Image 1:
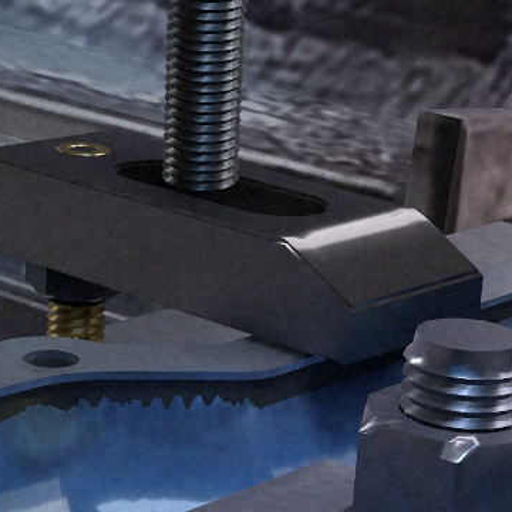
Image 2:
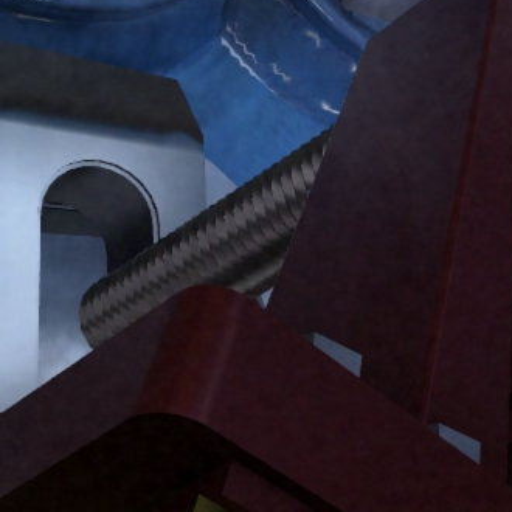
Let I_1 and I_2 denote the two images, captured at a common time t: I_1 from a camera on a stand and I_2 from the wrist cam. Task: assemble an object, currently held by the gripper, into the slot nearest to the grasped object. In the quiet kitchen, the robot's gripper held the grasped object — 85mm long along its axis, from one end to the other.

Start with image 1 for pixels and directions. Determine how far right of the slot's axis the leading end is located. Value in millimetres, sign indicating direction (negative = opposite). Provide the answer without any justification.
-4
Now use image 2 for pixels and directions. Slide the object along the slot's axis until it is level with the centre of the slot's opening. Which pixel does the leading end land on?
(116, 324)
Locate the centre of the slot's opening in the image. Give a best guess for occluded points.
(101, 308)
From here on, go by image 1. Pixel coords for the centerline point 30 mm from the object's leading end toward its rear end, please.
(206, 28)
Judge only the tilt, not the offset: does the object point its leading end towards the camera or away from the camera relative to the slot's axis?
Away
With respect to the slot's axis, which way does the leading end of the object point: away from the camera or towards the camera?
Away
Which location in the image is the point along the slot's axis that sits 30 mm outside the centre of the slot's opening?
(227, 34)
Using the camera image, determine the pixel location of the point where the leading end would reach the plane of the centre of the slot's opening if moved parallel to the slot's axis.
(199, 185)
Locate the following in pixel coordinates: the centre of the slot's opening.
(217, 187)
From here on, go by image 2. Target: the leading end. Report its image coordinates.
(122, 320)
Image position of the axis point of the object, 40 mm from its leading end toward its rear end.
(286, 219)
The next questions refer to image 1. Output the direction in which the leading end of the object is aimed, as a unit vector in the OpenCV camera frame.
[-0.07, 0.91, 0.41]
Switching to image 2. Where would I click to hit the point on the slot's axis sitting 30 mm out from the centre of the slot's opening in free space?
(195, 248)
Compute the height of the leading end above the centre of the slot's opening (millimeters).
2 mm
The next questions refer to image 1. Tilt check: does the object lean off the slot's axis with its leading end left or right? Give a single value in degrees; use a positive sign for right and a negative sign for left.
1.1
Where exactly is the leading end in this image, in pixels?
(200, 175)
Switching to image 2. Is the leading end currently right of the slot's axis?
Yes
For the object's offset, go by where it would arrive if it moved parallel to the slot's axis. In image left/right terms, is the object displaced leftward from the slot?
No
